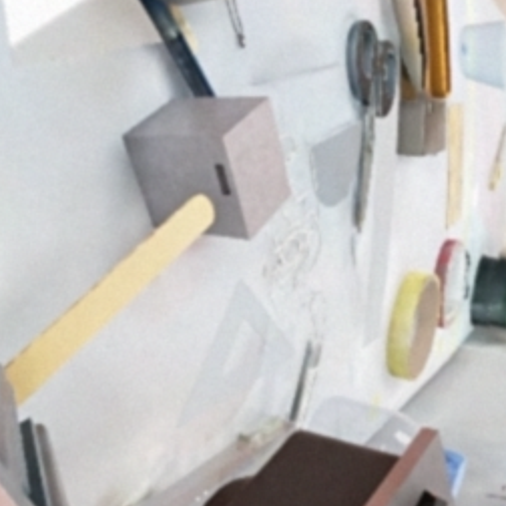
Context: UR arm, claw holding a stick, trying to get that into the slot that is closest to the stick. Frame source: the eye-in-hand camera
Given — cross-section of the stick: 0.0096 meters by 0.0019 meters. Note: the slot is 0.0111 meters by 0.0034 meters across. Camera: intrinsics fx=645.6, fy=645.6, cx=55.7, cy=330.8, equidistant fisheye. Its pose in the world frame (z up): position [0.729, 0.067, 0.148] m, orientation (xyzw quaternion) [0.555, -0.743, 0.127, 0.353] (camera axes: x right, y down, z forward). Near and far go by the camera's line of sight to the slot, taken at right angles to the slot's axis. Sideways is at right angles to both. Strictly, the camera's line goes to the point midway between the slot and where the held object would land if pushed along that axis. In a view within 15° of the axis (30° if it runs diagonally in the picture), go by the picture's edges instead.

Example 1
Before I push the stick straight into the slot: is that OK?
Not yet. Turn the stick 14° clockwise, as seen from its tail end. Shift the stick 2.4 mm up in the image and 2.5 mm toward the camera. Then slide it straight in.
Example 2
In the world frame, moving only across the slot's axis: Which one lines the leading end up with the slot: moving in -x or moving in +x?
+x
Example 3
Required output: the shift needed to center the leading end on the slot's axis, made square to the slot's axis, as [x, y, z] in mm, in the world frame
[3.2, 1.1, 0.5]
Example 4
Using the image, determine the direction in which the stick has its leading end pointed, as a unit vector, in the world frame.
[0.31, -0.95, 0.02]
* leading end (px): (208, 204)
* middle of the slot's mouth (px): (222, 179)
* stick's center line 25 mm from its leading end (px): (160, 249)
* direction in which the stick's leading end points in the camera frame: [0.67, -0.61, 0.42]
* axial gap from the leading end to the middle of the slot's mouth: 9.3 mm
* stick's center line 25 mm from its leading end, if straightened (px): (161, 250)
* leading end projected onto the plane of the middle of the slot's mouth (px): (224, 189)
